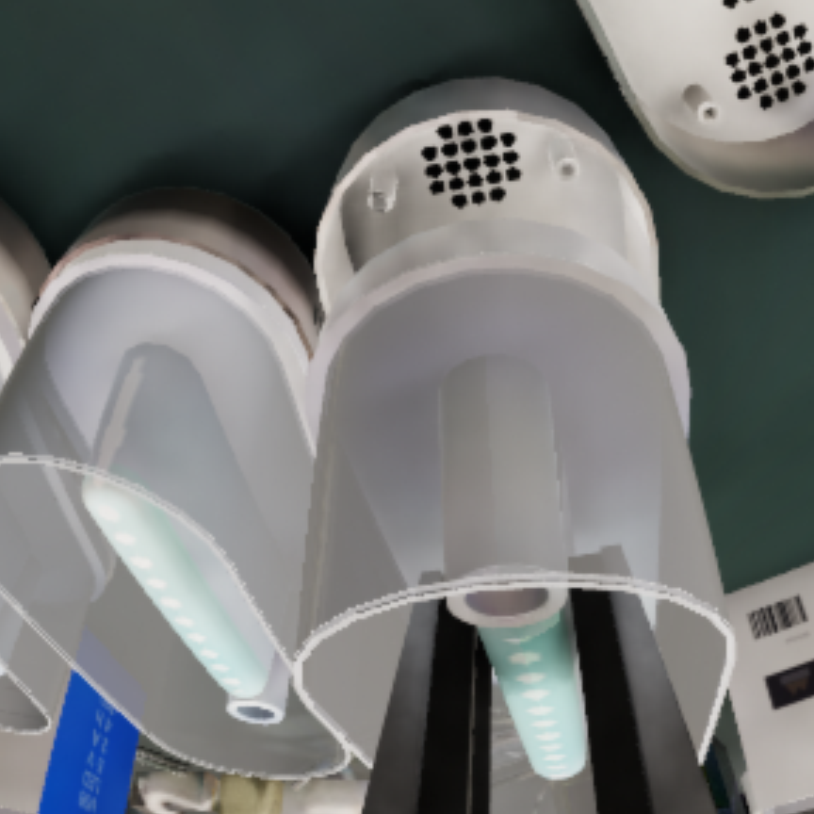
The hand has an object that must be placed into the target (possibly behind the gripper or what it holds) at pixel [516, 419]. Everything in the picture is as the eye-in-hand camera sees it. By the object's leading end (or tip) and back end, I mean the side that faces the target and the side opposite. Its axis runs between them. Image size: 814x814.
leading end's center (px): (523, 505)
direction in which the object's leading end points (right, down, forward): [-0.04, -0.65, 0.76]
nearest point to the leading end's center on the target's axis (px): (524, 483)
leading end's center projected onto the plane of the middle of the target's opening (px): (516, 442)
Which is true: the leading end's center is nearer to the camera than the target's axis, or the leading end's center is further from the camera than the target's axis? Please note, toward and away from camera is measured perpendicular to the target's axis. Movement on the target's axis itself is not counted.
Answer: further
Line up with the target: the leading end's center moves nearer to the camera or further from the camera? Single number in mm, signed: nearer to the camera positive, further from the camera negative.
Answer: 9.2
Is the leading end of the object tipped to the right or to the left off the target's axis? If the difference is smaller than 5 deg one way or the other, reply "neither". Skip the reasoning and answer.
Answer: neither
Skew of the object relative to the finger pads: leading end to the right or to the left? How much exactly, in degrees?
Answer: 0 deg
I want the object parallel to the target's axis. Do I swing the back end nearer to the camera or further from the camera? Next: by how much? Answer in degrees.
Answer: nearer, 1 deg
